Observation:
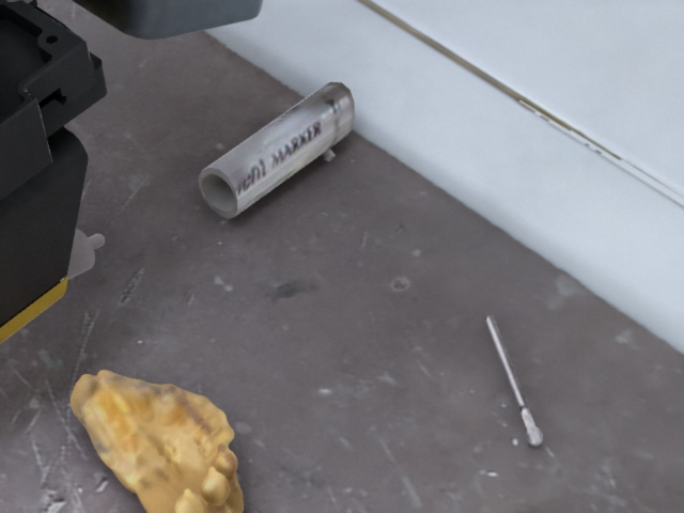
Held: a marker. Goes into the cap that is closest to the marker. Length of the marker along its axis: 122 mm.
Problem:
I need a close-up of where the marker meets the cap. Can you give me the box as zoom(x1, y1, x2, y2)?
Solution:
zoom(60, 70, 310, 320)
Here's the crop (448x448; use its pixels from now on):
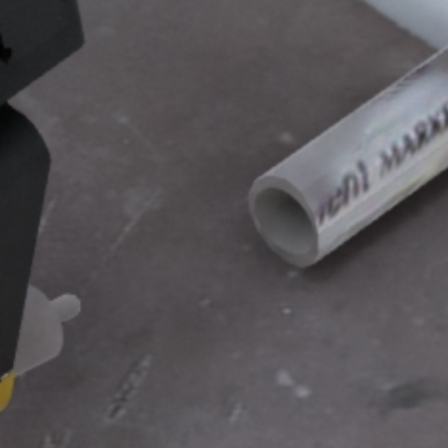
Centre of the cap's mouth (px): [284, 220]
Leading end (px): [77, 301]
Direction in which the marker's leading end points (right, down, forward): [0.68, -0.36, 0.64]
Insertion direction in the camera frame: [0.70, -0.52, 0.49]
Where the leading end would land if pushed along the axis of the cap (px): [263, 172]
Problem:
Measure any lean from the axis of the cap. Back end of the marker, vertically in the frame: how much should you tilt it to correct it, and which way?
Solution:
8°, down
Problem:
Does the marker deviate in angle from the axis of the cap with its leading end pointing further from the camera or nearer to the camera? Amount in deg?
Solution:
10° further
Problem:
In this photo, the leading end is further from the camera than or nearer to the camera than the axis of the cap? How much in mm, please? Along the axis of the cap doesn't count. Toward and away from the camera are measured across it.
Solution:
3.4 mm nearer
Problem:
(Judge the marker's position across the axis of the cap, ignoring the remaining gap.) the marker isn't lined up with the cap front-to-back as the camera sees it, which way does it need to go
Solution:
back, away from the camera
